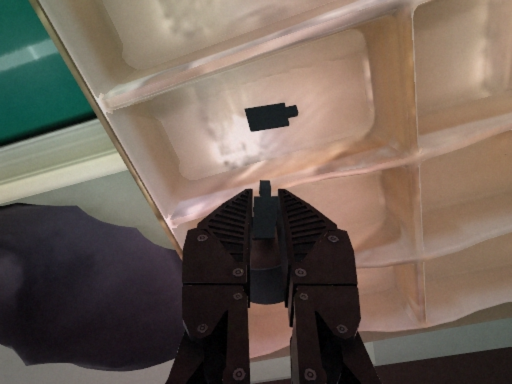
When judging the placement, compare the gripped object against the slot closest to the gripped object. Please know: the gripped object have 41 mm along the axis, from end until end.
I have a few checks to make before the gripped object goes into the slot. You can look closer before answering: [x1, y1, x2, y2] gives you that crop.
[210, 170, 310, 270]
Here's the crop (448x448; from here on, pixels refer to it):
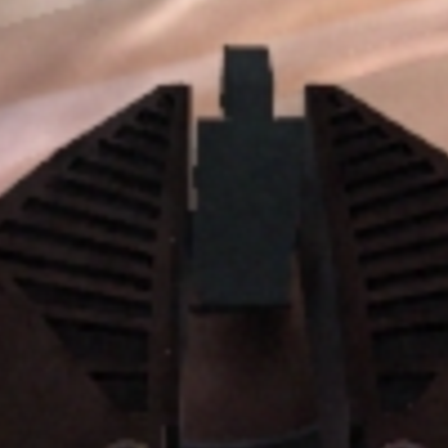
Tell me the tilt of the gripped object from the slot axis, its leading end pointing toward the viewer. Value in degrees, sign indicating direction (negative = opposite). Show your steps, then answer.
If it were straight, the gripped object would be seen about 51° from end-on
It's seen about 50° from end-on
Its rear end leans 51 - 50 = 1° toward the viewer, so its leading end points away from the viewer
Answer: -1
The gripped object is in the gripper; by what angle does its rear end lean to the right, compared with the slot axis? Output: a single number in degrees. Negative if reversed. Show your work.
Leading end at (240, 305)
30 mm back along its center line: (248, 127)
If it were straight, that would be at (209, 127)
The difference has a component of 38.7 px to the right
At about 7.67 px/mm, that's 38.7 / 7.67 = 5.0 mm
Its rear end leans asin(5.0 / 30) = 10° that way, so its leading end points to the left
Answer: 10
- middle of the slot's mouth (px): (240, 307)
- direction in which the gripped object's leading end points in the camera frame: [-0.02, 0.85, 0.52]
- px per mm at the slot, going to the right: 7.0
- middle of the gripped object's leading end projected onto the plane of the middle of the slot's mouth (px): (241, 307)
